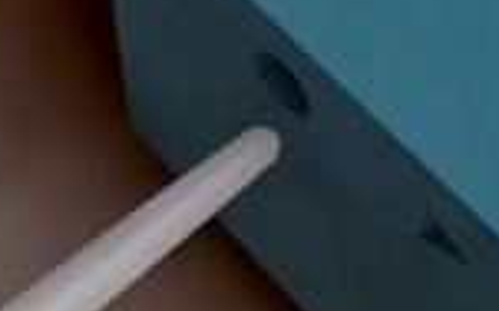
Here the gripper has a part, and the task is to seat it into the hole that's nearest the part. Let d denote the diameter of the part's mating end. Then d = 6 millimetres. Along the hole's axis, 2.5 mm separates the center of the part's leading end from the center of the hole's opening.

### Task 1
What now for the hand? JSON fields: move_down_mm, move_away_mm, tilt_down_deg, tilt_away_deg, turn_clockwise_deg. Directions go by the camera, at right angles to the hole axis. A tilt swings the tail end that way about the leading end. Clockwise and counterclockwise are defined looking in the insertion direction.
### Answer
{"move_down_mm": -3.9, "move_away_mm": -5.6, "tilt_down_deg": -2, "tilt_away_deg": 5, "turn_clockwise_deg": 0}

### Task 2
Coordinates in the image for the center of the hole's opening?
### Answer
[282, 83]

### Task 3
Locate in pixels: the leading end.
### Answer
[272, 136]

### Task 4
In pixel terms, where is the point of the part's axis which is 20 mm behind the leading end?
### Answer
[131, 247]

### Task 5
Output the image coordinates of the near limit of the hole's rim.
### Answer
[293, 74]

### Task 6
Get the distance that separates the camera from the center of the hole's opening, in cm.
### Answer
17.1 cm

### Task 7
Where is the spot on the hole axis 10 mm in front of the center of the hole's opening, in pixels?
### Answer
[206, 140]

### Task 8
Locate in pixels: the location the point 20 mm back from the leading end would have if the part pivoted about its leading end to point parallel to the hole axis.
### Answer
[124, 245]

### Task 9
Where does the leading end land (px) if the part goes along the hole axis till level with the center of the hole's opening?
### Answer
[290, 123]
